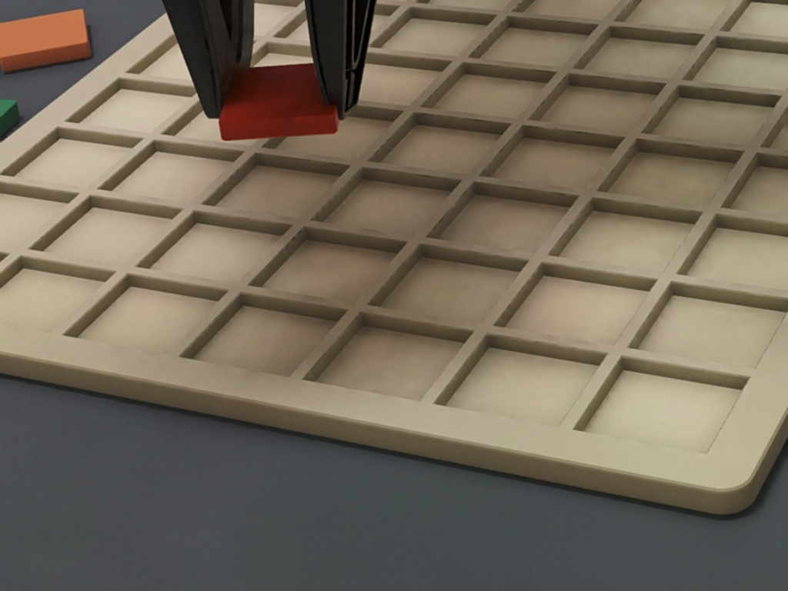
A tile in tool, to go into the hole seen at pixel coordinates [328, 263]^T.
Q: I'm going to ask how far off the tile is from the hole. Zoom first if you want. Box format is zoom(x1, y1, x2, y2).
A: zoom(60, 30, 460, 430)
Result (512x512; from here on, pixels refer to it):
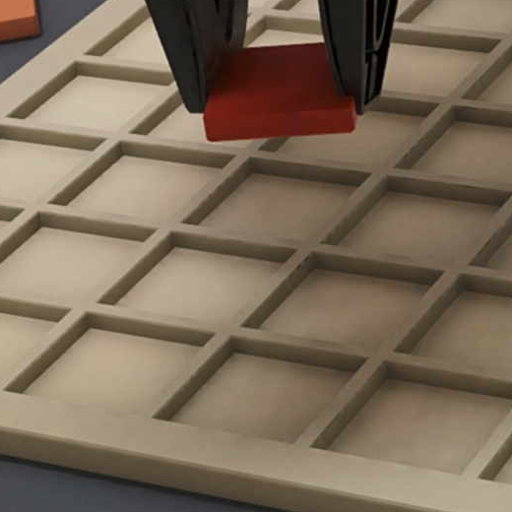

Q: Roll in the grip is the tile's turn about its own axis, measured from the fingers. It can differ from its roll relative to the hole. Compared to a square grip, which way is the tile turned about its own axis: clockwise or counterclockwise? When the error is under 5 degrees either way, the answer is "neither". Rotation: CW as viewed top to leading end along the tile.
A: Counterclockwise

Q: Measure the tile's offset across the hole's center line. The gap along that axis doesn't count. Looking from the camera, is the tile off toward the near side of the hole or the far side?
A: Far side

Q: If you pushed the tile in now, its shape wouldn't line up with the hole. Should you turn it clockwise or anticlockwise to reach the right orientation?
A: Turn it clockwise.

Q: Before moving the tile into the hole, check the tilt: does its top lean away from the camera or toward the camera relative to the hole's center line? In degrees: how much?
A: Toward, 1 degree

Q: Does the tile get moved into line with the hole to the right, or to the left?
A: right

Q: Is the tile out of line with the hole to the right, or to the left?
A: left

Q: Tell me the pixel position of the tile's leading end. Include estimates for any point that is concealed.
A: [288, 102]

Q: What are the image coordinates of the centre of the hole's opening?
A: [343, 298]

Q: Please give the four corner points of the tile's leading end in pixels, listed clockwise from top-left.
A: [226, 73], [368, 63], [354, 133], [206, 143]

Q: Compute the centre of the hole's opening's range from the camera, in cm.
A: 45.8 cm

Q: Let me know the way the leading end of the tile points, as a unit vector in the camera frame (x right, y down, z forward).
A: [0.11, 0.83, 0.54]

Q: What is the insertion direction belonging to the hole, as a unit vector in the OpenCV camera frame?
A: [0.11, 0.85, 0.52]

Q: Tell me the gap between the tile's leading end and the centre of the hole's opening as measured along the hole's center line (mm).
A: 33.7 mm

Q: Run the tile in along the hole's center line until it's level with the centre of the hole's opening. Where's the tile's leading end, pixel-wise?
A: [315, 272]
